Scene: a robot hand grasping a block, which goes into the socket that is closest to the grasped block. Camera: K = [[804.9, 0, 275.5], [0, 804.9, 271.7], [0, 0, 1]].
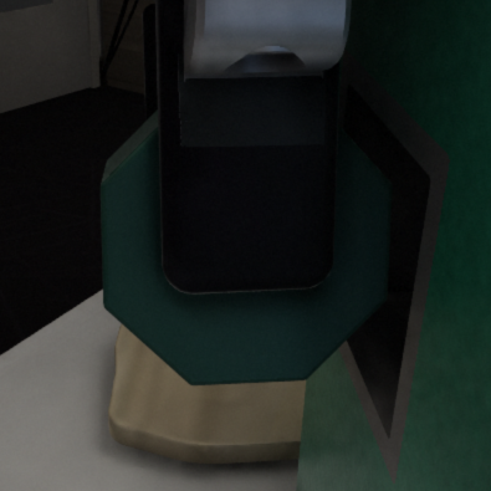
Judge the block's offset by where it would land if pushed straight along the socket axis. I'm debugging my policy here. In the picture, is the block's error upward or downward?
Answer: Upward
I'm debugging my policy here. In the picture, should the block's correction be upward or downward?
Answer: Downward
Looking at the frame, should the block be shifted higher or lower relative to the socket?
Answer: Lower
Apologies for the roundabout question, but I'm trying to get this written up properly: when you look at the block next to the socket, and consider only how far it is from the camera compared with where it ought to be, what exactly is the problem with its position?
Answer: It's too far from the camera
